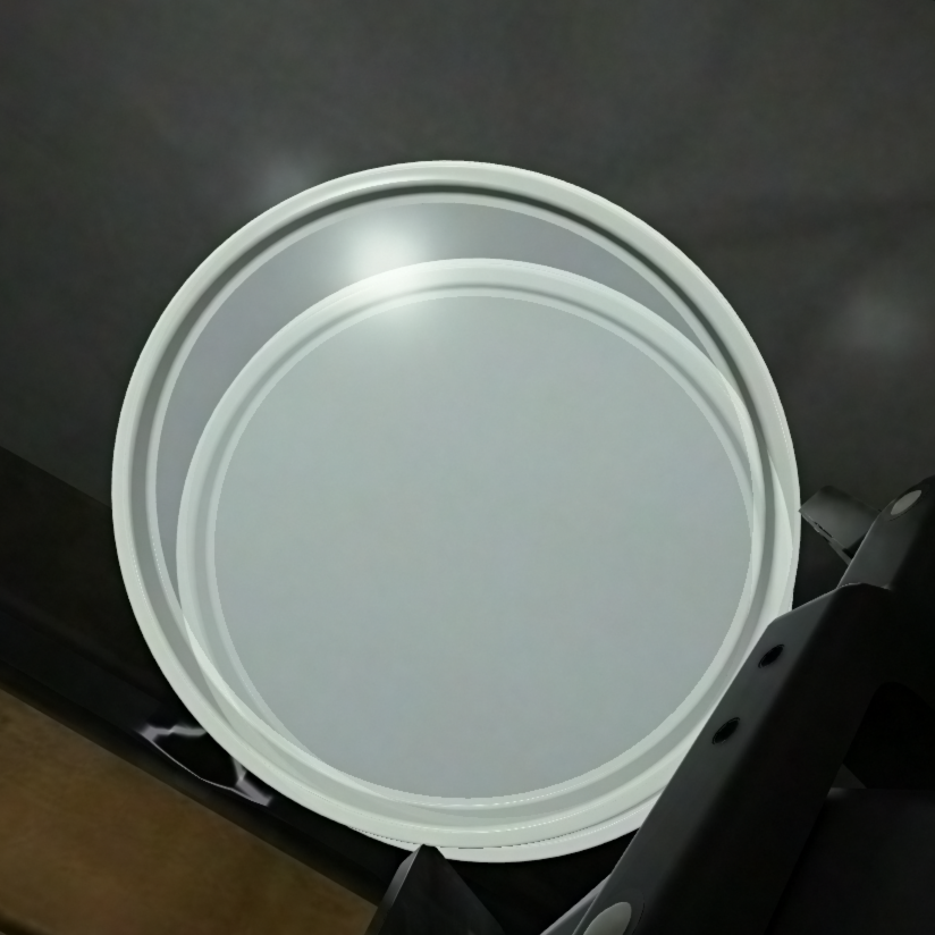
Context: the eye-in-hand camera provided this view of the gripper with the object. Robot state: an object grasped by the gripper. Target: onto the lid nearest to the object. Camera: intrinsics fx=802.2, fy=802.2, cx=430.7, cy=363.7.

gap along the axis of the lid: 8 mm
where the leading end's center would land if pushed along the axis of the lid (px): [442, 492]
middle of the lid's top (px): [471, 575]
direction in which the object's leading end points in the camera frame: [0.17, -0.07, 0.98]
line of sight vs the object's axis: 16.7°
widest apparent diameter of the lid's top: 626 px
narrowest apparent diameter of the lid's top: 595 px
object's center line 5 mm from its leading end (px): [433, 511]
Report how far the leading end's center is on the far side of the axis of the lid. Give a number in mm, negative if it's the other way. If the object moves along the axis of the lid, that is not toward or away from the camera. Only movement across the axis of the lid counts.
-14
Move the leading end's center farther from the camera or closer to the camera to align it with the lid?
farther
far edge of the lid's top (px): [401, 852]
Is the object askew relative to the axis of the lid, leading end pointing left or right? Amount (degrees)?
right, 3.5°
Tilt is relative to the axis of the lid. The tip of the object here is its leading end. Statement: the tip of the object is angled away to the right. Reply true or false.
true
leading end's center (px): [438, 504]
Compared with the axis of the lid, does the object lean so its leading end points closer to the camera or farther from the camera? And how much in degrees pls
farther, 0.8°
